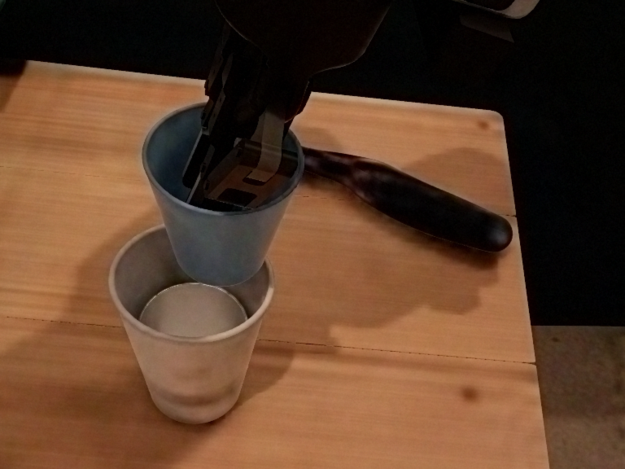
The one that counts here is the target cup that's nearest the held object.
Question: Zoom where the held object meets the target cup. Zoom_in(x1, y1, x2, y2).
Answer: zoom_in(70, 0, 460, 390)
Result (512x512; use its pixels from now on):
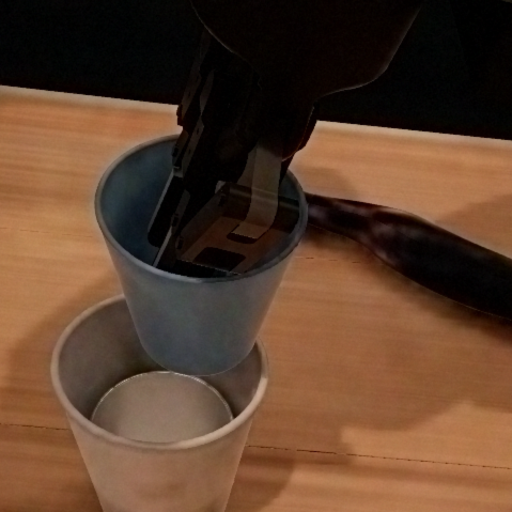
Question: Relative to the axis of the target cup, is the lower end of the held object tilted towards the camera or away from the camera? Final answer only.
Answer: away
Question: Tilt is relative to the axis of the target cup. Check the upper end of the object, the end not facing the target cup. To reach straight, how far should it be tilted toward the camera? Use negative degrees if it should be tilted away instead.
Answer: -3°
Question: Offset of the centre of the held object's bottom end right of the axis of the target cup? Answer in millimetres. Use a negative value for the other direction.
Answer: 15.8
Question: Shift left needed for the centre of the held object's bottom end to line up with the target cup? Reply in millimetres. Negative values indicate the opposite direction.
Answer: 15.8
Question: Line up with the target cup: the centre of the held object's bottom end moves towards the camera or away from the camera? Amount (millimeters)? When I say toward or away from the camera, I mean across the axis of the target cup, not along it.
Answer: towards, 12.8 mm
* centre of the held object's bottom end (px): (197, 332)
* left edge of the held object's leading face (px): (139, 331)
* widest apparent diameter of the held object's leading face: 115 px
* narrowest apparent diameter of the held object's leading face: 88 px
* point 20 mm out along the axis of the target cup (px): (160, 332)
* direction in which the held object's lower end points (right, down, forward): [-0.10, 0.65, 0.75]
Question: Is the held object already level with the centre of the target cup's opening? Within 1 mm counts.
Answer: no
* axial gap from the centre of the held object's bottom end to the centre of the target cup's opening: 6.5 mm
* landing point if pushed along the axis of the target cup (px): (197, 342)
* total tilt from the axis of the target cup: 3 deg
